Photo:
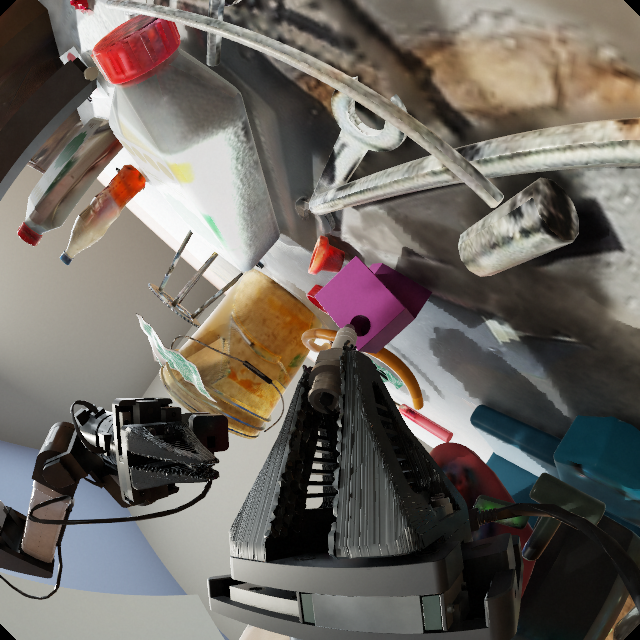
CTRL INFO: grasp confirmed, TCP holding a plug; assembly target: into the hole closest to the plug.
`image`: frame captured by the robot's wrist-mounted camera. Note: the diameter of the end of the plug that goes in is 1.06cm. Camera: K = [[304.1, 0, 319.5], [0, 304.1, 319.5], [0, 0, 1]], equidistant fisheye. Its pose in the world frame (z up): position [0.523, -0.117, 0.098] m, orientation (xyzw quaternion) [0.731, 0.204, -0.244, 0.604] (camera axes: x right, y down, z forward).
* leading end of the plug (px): (349, 328)
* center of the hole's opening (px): (360, 325)
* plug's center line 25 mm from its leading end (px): (341, 354)
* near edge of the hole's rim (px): (369, 329)
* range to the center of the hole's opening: 16.8 cm
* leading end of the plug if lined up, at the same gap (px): (354, 323)
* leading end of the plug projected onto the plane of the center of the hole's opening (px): (355, 330)

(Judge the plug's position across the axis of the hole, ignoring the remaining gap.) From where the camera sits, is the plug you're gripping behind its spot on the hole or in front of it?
Behind

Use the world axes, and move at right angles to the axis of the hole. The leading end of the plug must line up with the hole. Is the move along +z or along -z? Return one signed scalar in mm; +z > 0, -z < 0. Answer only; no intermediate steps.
-3

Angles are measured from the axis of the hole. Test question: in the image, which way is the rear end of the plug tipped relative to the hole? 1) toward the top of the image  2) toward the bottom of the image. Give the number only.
2

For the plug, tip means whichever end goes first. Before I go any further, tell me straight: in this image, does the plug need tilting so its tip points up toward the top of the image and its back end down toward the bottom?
No

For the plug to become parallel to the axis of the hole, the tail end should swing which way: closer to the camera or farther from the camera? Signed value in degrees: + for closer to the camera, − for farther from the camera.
-22

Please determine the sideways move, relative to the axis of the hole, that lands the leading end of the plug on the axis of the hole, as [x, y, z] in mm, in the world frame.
[0.3, 1.1, -3.4]

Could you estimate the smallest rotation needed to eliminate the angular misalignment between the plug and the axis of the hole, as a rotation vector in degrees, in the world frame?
[-22, -15, 24]

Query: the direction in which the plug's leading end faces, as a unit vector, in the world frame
[-0.17, -0.77, -0.62]
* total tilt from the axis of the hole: 36 deg
